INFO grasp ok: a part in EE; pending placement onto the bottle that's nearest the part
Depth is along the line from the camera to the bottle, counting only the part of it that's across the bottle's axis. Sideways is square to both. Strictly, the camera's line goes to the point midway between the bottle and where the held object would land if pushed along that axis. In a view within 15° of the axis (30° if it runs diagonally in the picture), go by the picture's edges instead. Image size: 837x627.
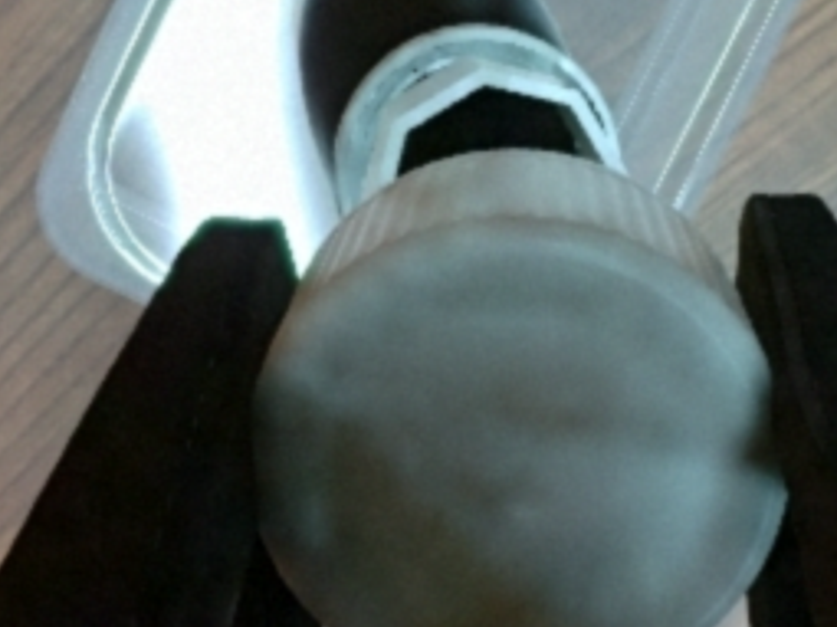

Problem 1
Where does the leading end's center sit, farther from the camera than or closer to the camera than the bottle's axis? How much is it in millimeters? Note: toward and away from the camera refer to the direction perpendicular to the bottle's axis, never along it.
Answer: farther, 1 mm

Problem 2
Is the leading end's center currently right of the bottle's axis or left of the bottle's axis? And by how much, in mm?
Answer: left, 6 mm

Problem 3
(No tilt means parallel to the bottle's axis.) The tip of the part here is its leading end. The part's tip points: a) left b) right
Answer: b
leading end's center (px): (517, 377)
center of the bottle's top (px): (501, 199)
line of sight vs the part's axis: 22°
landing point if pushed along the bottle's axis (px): (447, 239)
